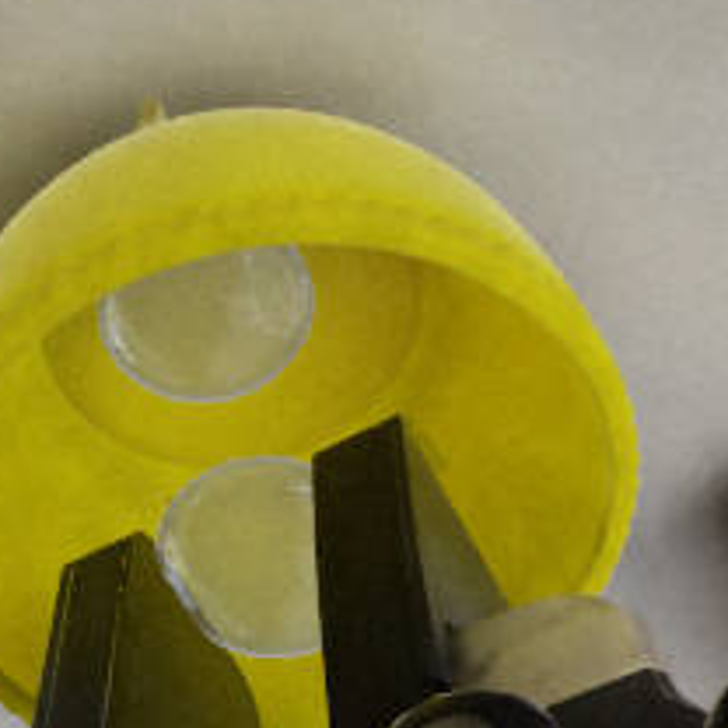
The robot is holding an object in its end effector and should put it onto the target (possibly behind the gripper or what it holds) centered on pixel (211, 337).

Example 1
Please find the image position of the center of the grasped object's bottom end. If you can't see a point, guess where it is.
(268, 541)
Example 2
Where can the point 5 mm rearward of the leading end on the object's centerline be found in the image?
(272, 579)
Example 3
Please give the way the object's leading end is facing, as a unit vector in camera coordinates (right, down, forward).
[-0.05, -0.63, 0.78]
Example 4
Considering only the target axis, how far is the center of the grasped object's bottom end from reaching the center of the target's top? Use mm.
19.0 mm
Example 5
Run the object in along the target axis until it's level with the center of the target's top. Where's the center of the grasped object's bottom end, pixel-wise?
(242, 409)
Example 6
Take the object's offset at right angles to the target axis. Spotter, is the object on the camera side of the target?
No
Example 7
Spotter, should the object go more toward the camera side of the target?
Yes
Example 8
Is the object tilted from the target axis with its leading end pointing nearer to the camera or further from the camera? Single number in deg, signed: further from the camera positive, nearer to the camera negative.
3
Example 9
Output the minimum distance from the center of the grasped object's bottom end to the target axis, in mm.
8.6
